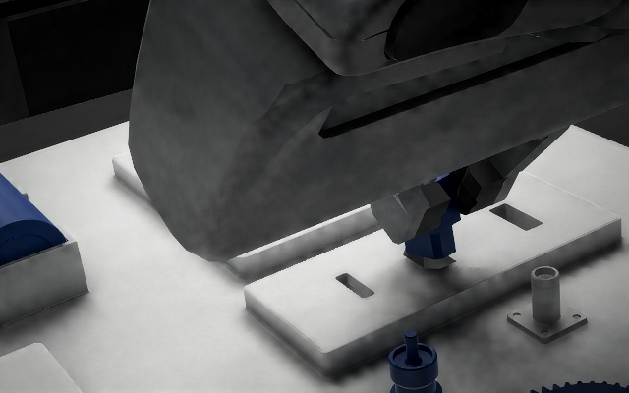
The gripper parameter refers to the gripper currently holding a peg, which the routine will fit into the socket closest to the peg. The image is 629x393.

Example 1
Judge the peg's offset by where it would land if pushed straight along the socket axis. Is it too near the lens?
Yes
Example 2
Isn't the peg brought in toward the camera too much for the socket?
Yes
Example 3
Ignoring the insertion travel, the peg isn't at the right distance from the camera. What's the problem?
It's too close to the camera.
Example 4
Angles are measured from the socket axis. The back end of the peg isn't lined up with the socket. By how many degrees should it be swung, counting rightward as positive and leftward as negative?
+4°
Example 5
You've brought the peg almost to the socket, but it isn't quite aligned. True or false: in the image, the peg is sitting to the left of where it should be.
False
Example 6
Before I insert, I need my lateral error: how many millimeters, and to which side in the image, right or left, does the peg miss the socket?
0.9 mm, right
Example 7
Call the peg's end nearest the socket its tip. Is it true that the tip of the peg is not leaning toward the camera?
No
